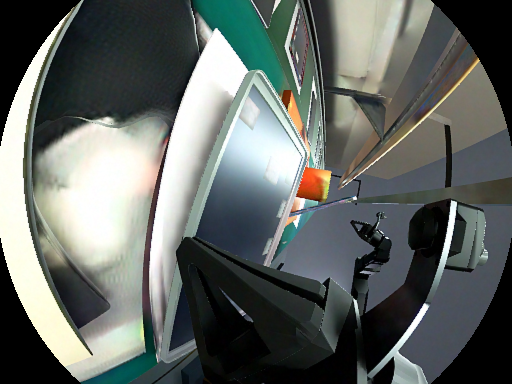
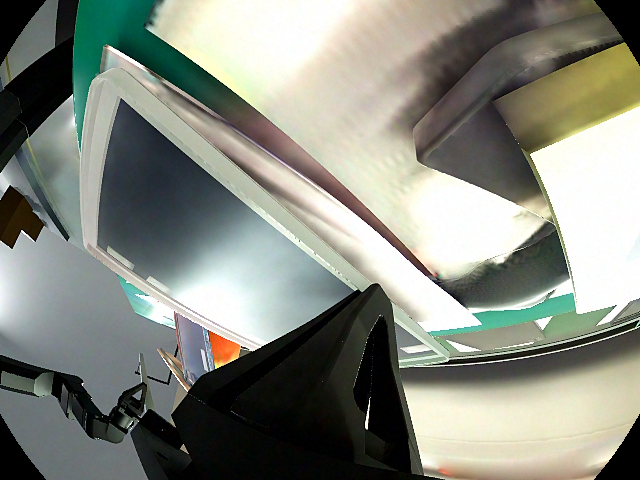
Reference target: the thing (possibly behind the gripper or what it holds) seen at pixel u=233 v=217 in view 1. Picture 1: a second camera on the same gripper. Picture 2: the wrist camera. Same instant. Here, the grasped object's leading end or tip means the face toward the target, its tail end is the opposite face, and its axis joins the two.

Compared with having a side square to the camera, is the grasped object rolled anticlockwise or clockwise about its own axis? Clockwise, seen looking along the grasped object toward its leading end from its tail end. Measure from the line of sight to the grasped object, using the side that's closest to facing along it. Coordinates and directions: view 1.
Anticlockwise

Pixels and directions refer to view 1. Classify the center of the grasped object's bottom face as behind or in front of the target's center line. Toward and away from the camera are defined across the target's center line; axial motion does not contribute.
In front

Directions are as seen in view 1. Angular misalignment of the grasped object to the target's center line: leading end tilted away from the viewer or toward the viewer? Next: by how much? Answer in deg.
Away, 5 degrees

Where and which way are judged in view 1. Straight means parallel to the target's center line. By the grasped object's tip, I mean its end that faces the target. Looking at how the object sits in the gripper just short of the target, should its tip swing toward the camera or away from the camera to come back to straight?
Its tip should swing 5° toward the camera.

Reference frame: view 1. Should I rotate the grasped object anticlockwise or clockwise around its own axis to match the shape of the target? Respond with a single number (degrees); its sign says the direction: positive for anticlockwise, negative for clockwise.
5
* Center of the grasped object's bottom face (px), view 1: (245, 242)
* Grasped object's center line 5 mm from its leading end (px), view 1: (249, 244)
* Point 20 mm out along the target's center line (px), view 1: (250, 222)
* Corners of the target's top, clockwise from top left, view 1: (214, 25), (282, 125), (246, 290), (158, 365)
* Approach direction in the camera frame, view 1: [-0.91, -0.20, 0.37]
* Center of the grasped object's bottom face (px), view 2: (259, 309)
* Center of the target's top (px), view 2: (283, 290)
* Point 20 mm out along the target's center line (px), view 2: (277, 315)
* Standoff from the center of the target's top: 22.4 mm
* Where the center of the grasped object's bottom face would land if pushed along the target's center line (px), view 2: (268, 278)
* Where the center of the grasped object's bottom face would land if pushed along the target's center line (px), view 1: (225, 235)
